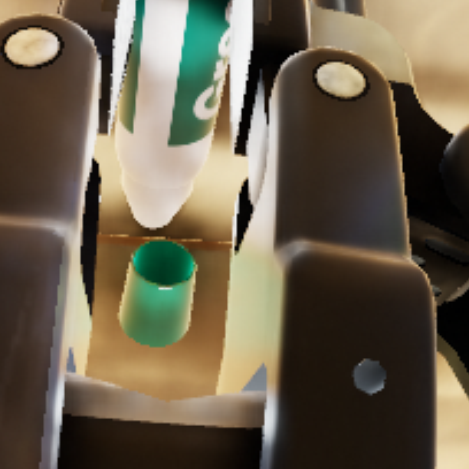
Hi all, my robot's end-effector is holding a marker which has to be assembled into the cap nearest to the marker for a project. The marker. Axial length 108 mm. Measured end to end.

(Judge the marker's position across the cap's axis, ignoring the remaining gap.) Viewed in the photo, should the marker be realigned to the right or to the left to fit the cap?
Right

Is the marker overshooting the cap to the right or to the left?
left

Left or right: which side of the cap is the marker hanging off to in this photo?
left

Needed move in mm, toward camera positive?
-8 mm

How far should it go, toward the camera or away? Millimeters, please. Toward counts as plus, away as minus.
-8 mm

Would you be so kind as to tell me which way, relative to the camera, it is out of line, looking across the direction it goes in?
Toward the camera

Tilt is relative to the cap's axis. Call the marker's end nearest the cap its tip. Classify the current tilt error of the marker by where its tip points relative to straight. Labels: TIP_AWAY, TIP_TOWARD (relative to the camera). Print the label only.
TIP_AWAY
